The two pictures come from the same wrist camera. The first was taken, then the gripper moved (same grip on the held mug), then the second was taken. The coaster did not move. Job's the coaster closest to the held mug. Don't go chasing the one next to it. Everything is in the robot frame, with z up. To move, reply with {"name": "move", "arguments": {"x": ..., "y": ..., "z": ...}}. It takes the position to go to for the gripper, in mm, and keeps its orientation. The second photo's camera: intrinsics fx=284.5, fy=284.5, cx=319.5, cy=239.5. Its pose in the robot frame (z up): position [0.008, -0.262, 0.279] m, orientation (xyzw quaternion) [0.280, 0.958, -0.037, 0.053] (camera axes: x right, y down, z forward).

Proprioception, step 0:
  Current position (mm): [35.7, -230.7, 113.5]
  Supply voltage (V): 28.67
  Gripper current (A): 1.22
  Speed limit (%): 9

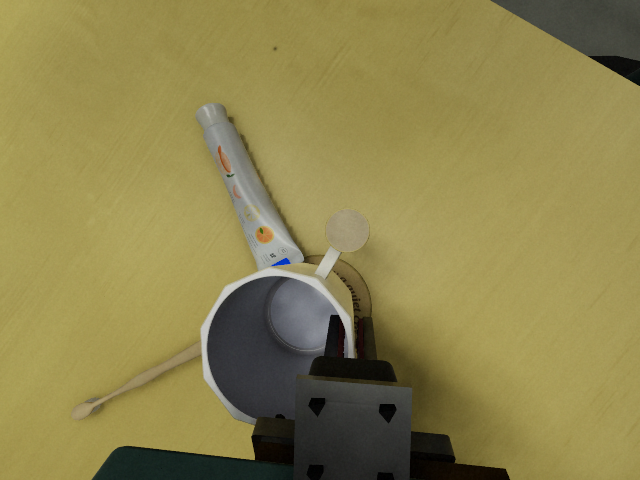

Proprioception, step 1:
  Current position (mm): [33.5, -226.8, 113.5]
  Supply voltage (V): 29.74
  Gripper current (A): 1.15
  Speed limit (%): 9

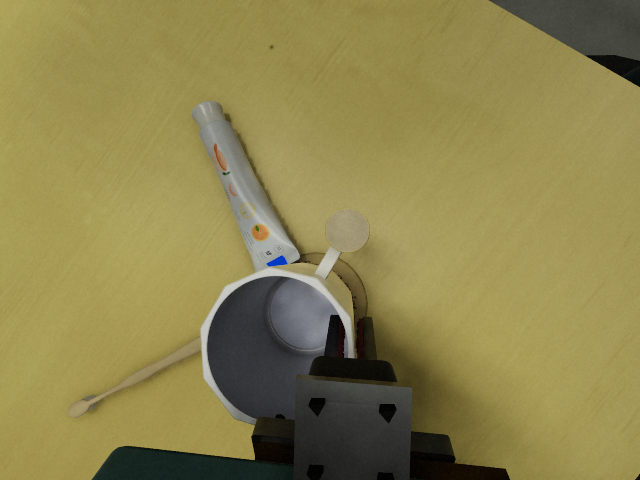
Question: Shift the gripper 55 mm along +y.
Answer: {"name": "move", "arguments": {"x": 33.5, "y": -171.8, "z": 113.5}}
